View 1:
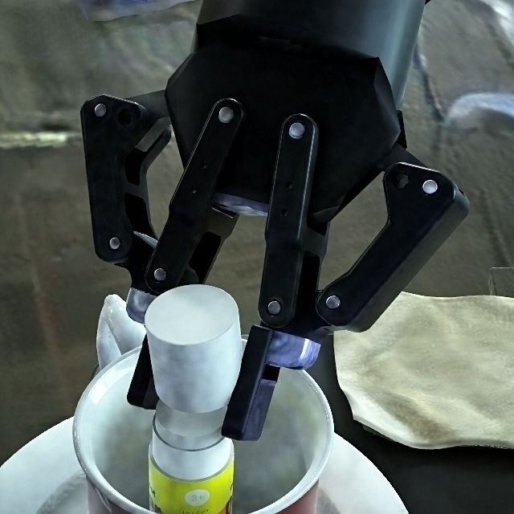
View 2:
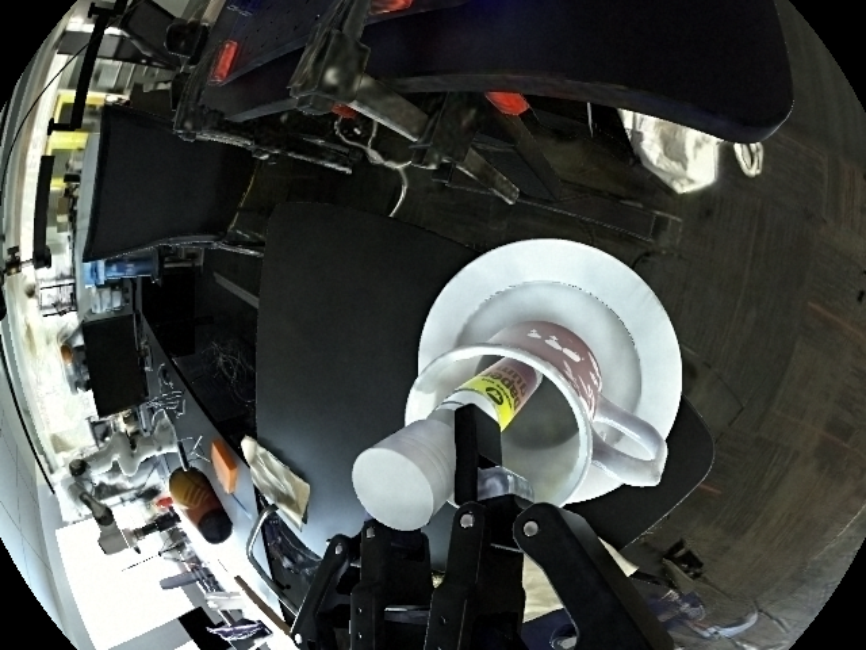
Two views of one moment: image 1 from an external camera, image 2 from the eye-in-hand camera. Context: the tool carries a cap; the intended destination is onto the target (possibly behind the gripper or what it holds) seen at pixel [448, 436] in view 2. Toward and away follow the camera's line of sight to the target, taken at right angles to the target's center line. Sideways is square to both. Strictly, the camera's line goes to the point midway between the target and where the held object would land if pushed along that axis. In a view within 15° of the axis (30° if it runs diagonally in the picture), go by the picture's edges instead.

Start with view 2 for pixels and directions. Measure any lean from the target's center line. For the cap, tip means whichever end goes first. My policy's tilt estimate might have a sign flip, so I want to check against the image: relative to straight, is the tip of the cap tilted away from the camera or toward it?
The tip is tilted away from the camera.
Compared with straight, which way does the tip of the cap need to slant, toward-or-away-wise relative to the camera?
Toward the camera
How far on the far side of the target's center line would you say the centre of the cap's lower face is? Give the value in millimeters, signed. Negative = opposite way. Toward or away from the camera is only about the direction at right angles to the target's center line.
+2
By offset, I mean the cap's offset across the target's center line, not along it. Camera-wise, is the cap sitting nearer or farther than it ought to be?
farther
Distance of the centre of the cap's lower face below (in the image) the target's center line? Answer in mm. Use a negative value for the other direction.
+2
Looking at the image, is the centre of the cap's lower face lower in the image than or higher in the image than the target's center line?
Lower
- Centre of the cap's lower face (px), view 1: (200, 381)
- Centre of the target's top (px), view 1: (191, 409)
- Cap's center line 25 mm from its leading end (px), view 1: (192, 324)
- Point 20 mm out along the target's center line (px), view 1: (192, 366)
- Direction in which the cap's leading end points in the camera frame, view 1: [0.07, 0.79, 0.61]
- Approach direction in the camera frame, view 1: [-0.04, 0.78, 0.63]
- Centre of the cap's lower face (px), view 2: (432, 456)
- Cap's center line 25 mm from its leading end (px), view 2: (397, 485)
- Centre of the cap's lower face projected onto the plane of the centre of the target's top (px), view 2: (447, 443)
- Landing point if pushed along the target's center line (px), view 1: (199, 406)
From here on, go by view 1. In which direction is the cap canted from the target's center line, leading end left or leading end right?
Right
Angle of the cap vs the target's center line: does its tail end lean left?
Yes
